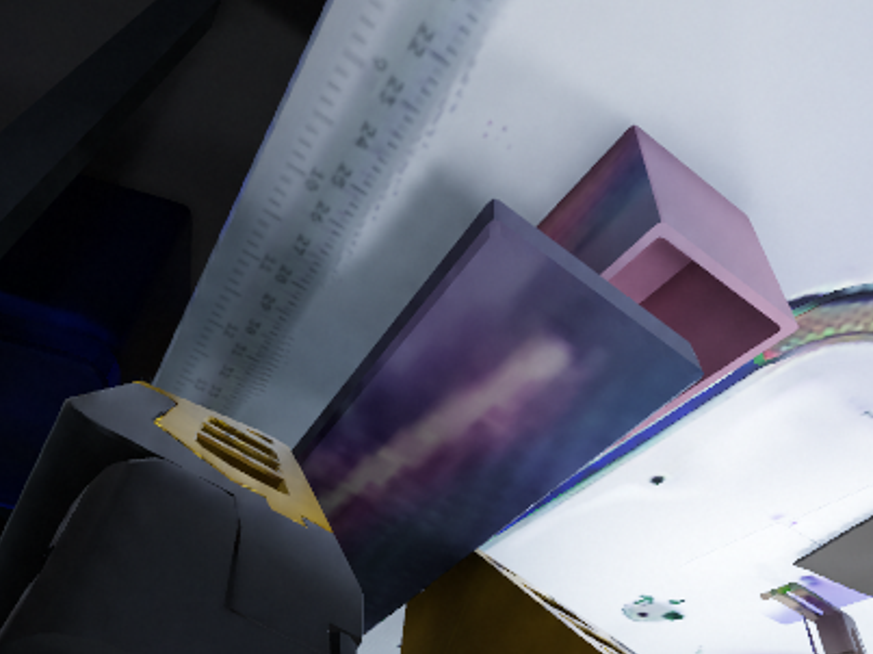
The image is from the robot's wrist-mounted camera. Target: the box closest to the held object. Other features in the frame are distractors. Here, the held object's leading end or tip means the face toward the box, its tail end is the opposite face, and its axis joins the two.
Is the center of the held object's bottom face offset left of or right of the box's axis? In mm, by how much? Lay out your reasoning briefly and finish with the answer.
Leading end at (394, 477), box at (529, 431)
Gap along the axis ≈ 23.5 mm
Pushed straight on, it lands at (408, 389)
Its miss has a component of 123.2 px left
Scale that way ≈ 4.88 px/mm
Offset = 123.2 / 4.88 = 25.2 mm
Final answer: 25.2 mm left
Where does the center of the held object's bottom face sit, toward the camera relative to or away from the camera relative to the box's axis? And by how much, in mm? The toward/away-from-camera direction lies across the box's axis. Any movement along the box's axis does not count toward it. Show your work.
Leading end at (394, 477), box at (529, 431)
Gap along the axis ≈ 23.5 mm
Pushed straight on, it lands at (408, 389)
Its miss has a component of 36.1 px toward the camera
Scale that way ≈ 3.42 px/mm
Offset = 36.1 / 3.42 = 10.6 mm
Final answer: 10.6 mm toward
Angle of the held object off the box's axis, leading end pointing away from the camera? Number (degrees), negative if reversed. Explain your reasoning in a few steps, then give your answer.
If it were straight, the held object would be seen about 51° from end-on
It's seen about 43° from end-on
Its tail end leans 51 - 43 = 8° toward the camera, so its leading end points away from the camera
Final answer: 8
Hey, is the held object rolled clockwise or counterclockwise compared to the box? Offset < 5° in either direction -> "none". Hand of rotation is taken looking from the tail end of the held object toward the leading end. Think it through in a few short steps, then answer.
Across its leading end, its midline runs from (309, 428) to (474, 523)
Matched to the box, that would run from (308, 428) to (474, 523)
So it's rolled about 0°
Final answer: none
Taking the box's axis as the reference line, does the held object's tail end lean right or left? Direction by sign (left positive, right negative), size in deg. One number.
-1
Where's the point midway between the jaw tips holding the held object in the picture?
(351, 519)
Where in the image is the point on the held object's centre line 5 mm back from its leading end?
(391, 497)
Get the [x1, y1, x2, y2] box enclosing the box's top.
[349, 216, 804, 550]
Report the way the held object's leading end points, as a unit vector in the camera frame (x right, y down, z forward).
[0.15, -0.66, 0.74]
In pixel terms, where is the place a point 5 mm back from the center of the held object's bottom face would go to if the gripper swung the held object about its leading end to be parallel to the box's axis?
(391, 499)
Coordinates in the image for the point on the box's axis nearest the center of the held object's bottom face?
(531, 522)
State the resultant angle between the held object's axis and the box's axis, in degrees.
8
